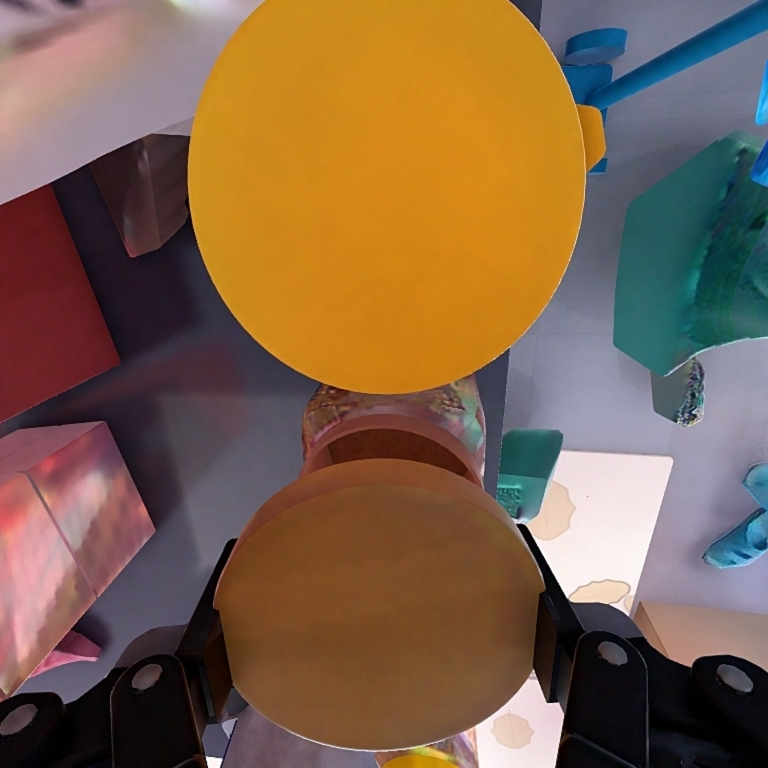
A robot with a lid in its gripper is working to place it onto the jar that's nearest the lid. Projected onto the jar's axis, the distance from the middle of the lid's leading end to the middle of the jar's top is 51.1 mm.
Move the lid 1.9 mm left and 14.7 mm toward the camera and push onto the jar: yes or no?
No. That move goes the wrong way. Swing the lid's rear end 7 deg left and 7 deg away from the camera, pivoting on its leading end. Move the lid 1.9 mm left and 14.7 mm away from the camera. Then slide it straight on.
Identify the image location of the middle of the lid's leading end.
(381, 596)
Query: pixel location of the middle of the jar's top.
(388, 509)
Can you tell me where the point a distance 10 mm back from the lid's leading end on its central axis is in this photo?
(381, 629)
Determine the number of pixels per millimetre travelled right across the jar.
2.6
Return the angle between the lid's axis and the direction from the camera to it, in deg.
44 deg
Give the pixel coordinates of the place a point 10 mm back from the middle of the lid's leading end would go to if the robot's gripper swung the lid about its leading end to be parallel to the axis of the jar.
(375, 632)
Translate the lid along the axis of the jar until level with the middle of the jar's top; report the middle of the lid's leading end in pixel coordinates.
(398, 478)
